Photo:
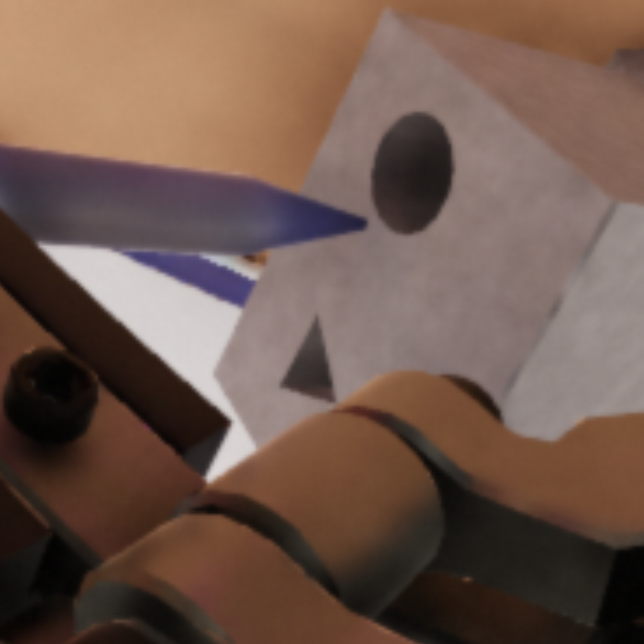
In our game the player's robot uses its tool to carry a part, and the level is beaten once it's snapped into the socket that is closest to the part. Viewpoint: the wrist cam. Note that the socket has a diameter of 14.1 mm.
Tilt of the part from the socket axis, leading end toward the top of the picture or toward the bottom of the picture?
Up

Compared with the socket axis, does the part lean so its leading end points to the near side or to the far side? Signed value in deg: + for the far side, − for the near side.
-5

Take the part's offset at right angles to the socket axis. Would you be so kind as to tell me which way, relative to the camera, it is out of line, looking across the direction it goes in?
Away from the camera
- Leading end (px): (363, 224)
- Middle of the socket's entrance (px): (410, 173)
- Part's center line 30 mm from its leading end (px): (125, 204)
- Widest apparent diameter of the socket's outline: 123 px
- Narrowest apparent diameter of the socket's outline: 80 px
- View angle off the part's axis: 56 degrees
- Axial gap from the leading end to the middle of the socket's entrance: 1.1 mm
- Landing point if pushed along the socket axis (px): (370, 224)
